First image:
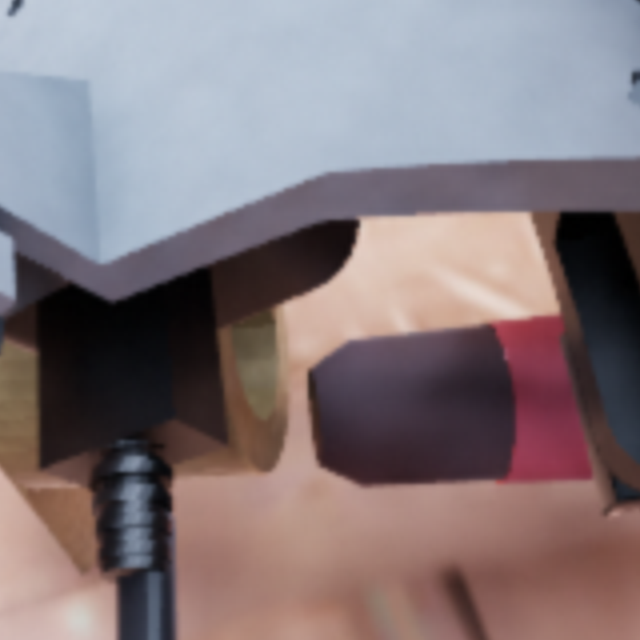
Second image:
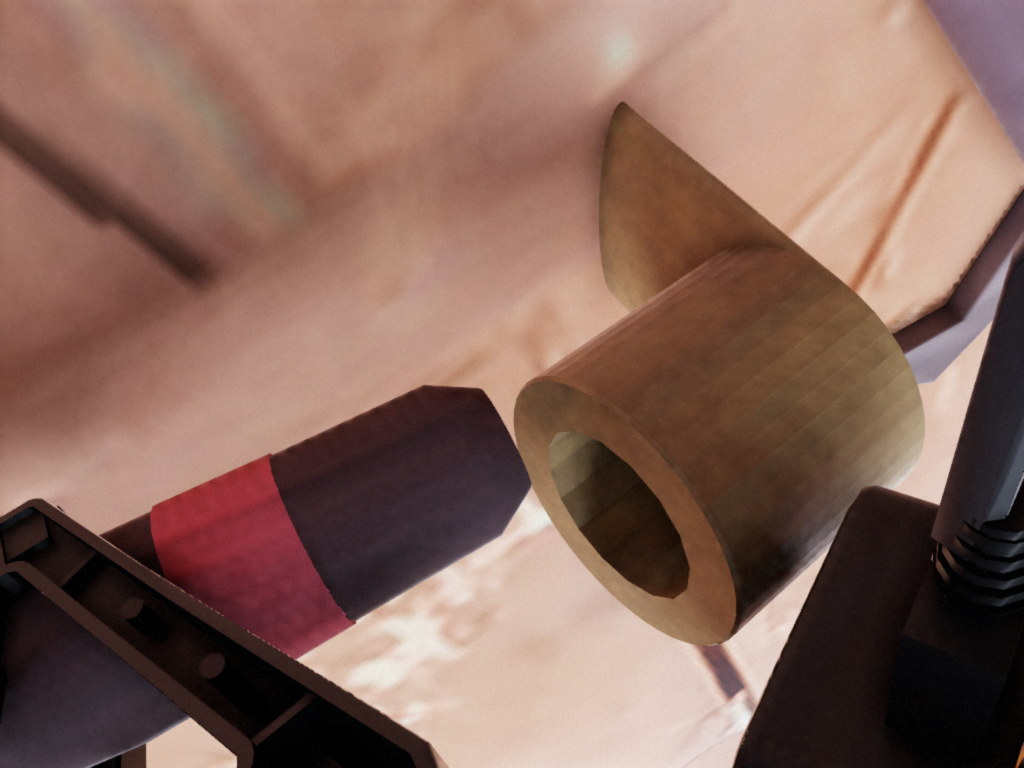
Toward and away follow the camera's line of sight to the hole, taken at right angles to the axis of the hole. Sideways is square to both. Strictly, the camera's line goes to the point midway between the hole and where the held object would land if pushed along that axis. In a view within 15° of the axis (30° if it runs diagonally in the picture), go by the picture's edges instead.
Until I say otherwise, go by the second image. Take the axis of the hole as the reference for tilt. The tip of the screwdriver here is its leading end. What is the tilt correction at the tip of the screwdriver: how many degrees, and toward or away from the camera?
15° away from the camera
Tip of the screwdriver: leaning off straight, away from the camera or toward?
Toward
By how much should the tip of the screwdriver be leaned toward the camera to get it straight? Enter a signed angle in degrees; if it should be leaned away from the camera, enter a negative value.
-15°
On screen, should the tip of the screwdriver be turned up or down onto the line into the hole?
up
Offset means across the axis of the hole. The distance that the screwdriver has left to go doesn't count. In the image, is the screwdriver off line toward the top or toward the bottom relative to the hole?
Toward the top
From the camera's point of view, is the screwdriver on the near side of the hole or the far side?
The far side.
